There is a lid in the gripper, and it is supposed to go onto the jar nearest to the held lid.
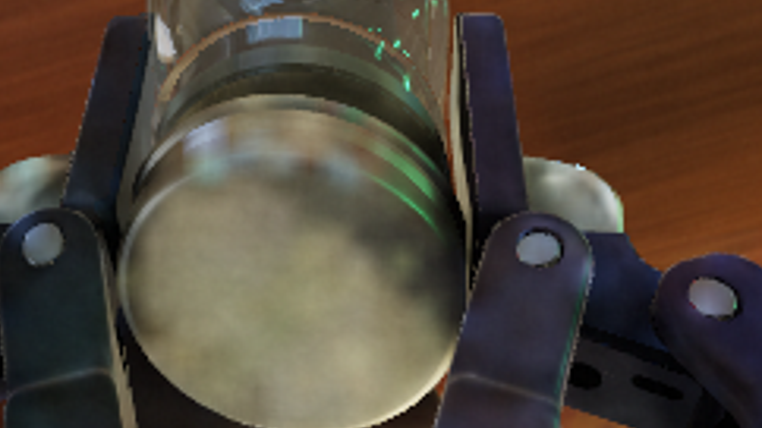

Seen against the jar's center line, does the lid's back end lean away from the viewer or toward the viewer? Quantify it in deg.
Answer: toward, 1°
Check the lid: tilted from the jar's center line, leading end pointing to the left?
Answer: no
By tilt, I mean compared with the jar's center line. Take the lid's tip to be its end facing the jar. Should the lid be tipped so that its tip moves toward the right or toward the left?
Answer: Its tip should move toward the left.
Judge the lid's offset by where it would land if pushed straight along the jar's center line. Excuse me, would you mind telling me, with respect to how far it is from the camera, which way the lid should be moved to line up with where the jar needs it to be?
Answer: Nearer the camera
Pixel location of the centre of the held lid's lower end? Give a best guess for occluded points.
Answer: (298, 242)
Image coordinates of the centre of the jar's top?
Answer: (300, 202)
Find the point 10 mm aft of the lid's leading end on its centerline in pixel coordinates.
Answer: (295, 293)
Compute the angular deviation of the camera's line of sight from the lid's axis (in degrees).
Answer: 39°
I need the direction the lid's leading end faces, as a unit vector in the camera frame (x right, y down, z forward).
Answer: [0.05, -0.43, 0.90]
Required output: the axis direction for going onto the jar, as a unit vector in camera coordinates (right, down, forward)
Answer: [-0.03, -0.45, 0.89]
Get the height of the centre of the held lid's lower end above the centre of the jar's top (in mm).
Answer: 2.6 mm
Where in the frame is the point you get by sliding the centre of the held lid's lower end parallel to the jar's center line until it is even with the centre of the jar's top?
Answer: (298, 229)
